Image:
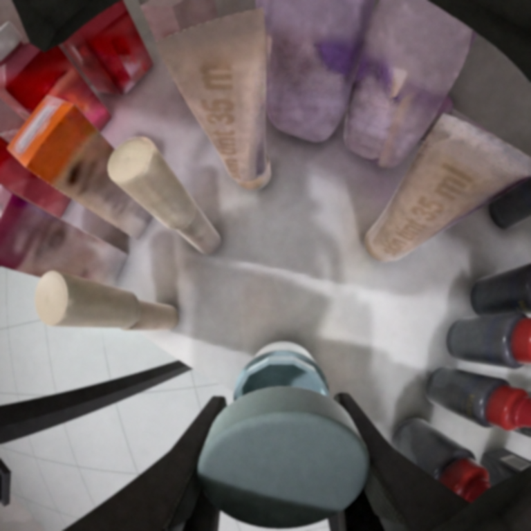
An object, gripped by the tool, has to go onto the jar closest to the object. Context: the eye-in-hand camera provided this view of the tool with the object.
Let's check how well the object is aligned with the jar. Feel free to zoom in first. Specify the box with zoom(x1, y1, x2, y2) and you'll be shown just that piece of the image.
zoom(160, 311, 380, 531)
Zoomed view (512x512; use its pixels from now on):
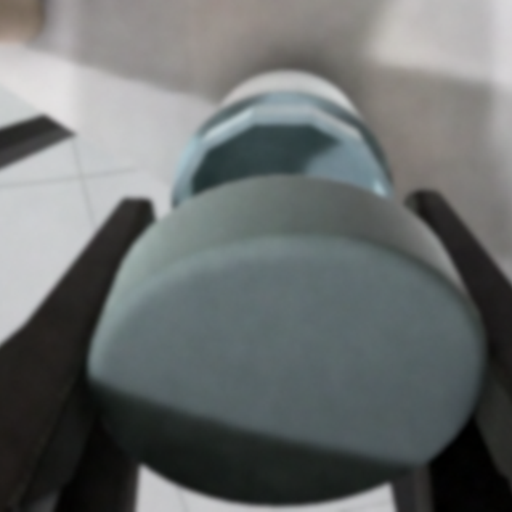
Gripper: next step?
Swing the object's tail end 3° left and 11° to the near side, pivoting on its leading end. Move the object 1.0 mm left and 5.5 mm to the near side. Then push it straight on.
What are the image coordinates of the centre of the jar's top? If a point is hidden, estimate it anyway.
(281, 222)
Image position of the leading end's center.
(285, 318)
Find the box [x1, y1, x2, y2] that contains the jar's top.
[170, 114, 394, 319]
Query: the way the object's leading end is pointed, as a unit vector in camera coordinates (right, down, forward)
[0.02, 0.02, 1.00]
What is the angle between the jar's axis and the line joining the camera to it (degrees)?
18°
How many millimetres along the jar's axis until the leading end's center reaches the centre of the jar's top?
24.2 mm
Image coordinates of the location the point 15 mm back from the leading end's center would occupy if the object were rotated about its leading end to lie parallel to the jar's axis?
(283, 377)
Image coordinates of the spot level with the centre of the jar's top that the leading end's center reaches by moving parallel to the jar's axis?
(286, 253)
